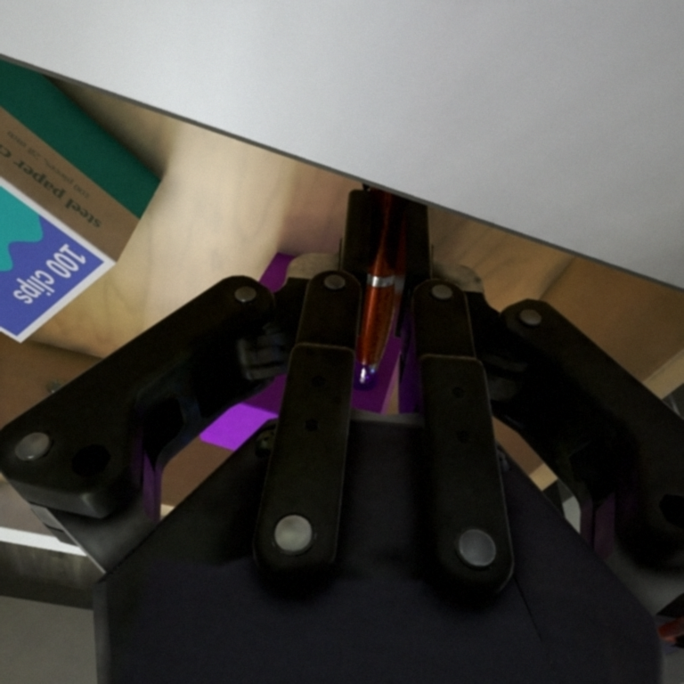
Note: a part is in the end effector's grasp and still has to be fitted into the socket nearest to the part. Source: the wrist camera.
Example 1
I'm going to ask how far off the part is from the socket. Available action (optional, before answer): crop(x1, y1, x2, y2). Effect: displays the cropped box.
crop(290, 300, 430, 440)
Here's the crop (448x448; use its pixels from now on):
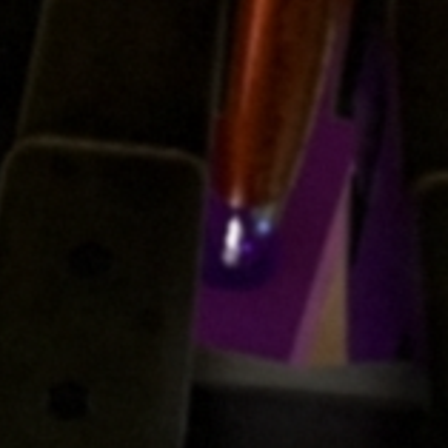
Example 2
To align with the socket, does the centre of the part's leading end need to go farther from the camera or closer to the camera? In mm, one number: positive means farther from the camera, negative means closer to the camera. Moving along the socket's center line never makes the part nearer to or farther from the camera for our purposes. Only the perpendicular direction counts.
4.6
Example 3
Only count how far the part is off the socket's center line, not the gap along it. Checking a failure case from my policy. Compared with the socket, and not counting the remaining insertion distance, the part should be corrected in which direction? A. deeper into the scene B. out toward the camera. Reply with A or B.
A
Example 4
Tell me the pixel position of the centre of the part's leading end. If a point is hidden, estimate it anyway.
(236, 257)
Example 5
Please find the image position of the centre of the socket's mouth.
(233, 251)
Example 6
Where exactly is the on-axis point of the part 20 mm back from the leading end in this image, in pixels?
(253, 145)
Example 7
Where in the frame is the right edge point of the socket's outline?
(283, 258)
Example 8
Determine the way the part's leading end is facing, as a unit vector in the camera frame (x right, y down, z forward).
[-0.06, 0.67, 0.74]
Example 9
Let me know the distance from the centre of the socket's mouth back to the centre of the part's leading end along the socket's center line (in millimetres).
4.5
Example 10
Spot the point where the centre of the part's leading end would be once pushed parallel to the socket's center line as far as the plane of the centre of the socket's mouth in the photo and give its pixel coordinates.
(233, 281)
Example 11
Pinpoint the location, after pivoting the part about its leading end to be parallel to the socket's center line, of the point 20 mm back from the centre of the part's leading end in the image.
(253, 143)
